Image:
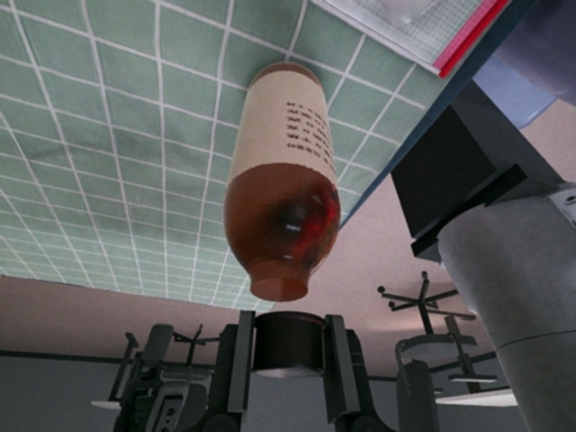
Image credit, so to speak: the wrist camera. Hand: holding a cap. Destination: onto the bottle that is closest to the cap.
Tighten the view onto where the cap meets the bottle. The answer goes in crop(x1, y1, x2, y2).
crop(200, 250, 370, 420)
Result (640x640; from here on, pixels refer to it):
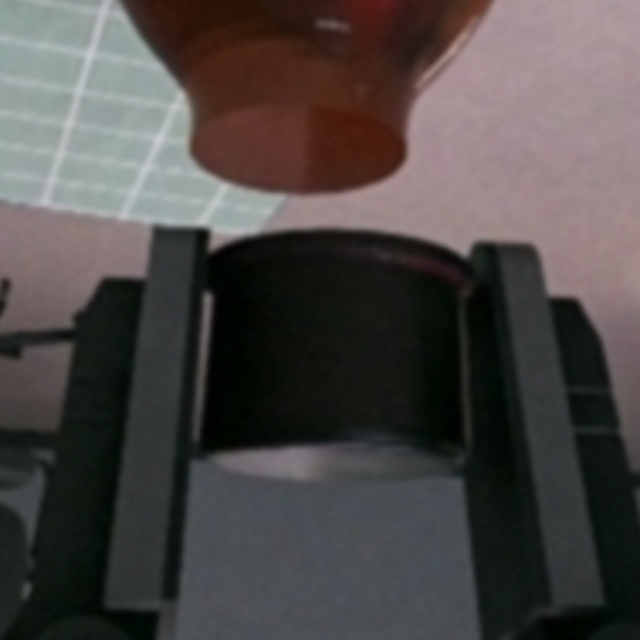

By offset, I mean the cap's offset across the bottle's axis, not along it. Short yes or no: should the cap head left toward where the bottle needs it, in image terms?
Yes

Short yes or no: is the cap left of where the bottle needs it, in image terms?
No

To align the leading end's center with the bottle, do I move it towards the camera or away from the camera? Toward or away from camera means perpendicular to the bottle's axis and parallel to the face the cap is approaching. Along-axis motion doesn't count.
Towards

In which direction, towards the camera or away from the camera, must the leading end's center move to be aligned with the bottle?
Towards

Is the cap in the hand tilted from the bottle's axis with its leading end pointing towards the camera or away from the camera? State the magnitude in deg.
Towards, 2 degrees

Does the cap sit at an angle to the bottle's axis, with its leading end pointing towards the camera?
Yes

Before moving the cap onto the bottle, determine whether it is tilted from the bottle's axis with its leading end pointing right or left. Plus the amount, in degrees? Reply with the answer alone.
Right, 1 degree

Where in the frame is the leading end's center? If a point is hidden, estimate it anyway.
[337, 271]

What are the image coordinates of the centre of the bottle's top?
[298, 153]

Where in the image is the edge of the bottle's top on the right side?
[409, 156]

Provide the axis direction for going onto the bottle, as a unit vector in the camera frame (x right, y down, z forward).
[0.01, -0.78, 0.63]

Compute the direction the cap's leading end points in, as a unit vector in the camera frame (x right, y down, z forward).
[0.02, -0.80, 0.60]

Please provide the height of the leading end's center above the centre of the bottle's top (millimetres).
10 mm

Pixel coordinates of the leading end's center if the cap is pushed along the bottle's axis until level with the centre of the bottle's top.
[338, 194]

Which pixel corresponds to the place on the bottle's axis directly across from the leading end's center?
[295, 234]

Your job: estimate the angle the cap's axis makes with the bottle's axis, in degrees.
2 degrees
